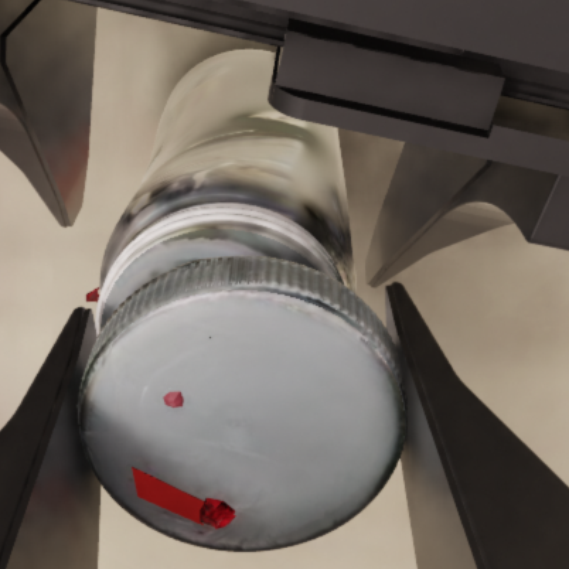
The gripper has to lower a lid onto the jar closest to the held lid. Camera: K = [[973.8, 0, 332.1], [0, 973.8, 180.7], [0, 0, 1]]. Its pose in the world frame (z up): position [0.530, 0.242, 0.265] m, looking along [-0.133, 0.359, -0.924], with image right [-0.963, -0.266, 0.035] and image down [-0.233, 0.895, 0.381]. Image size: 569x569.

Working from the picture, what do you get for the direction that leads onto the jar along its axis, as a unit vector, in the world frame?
[0.00, 0.00, -1.00]
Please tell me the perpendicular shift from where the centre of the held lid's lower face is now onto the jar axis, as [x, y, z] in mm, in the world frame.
[5.0, -0.2, 0.0]
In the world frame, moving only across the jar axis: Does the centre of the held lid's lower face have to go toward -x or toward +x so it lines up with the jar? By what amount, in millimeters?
5.0 mm +x
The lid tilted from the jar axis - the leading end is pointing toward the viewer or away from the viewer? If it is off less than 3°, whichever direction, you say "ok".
ok
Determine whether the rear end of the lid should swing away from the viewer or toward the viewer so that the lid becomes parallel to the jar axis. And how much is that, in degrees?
2° toward
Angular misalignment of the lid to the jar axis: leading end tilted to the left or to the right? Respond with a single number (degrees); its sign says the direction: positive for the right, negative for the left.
0
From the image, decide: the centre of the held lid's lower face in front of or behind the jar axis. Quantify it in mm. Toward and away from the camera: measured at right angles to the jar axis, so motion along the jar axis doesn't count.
0.9 mm behind
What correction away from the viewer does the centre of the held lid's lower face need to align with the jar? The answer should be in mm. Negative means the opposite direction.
-0.9
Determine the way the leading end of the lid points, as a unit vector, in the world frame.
[0.00, -0.03, -1.00]
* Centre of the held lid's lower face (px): [246, 390]
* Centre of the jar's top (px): [223, 338]
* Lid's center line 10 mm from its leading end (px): [243, 429]
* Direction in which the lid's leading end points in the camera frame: [-0.03, -0.41, 0.91]
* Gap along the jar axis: 14.2 mm
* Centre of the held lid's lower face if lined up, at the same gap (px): [217, 384]
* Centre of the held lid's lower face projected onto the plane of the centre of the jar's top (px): [250, 345]
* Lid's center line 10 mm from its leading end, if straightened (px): [243, 427]
